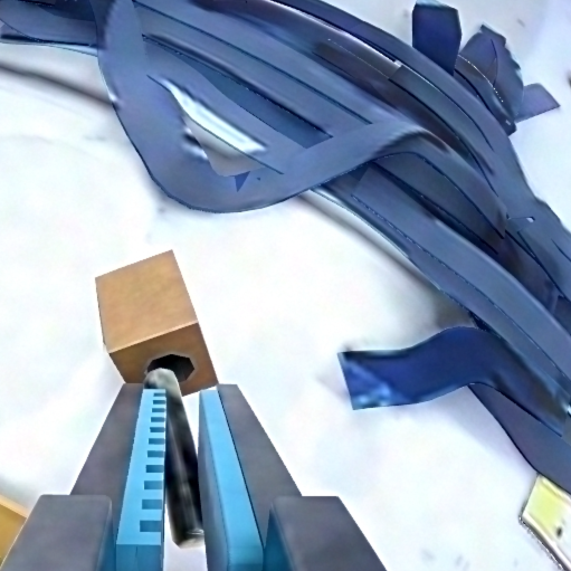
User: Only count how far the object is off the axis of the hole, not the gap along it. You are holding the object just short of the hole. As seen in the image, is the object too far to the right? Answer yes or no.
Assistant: No
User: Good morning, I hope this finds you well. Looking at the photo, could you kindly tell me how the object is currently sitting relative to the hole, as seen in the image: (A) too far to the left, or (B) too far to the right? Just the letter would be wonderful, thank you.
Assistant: A
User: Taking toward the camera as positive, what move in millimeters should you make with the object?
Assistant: -2.0 mm
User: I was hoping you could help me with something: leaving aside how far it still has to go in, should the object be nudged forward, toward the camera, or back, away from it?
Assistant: back
